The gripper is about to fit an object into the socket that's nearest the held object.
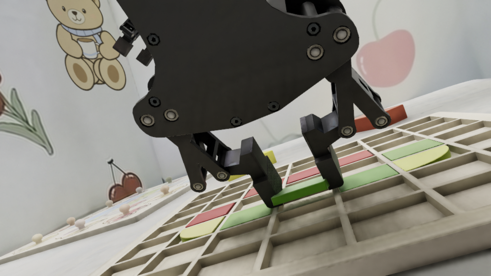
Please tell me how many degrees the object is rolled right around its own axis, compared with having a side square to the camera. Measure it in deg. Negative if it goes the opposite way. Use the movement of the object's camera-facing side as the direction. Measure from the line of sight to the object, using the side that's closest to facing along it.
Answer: -12
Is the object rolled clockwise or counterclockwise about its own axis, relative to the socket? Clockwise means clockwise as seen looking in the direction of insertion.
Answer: Clockwise
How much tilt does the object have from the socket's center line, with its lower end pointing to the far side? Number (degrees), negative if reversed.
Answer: -6
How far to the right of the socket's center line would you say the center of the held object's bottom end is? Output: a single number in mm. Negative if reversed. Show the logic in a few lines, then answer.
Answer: Lower end at (304, 192), socket at (305, 196)
Gap along the axis ≈ 2.6 mm
Pushed straight in, it lands at (306, 197)
Its miss has a component of 0.3 px right
Scale that way ≈ 2.09 px/mm
Offset = 0.3 / 2.09 = 0.1 mm
Answer: 0.1
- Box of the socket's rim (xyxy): [277, 182, 333, 212]
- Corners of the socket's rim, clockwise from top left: (281, 197), (330, 182), (333, 194), (277, 212)
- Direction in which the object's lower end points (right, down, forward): [0.34, 0.94, -0.07]
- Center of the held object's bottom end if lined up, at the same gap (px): (303, 191)
